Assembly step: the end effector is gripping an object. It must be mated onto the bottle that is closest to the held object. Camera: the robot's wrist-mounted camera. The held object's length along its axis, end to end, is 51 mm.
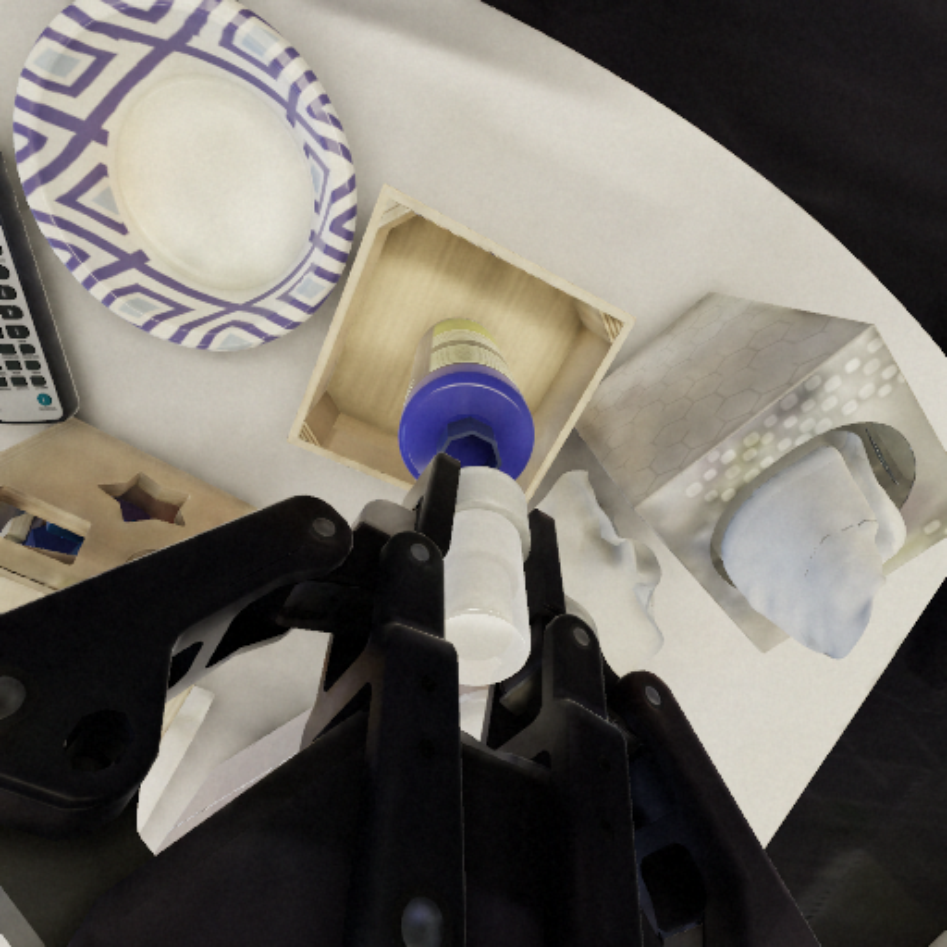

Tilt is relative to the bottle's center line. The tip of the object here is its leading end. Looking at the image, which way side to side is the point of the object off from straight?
Right

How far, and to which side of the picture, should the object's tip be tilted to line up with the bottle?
4° to the left

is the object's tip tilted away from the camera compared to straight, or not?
no
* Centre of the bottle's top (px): [469, 461]
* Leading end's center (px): [476, 509]
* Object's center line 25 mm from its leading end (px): [476, 566]
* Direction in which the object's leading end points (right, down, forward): [0.01, -0.48, 0.88]
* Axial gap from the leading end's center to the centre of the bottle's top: 33.9 mm
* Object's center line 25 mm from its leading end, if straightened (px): [483, 559]
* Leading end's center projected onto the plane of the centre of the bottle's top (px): [470, 462]
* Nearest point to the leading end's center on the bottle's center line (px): [475, 508]
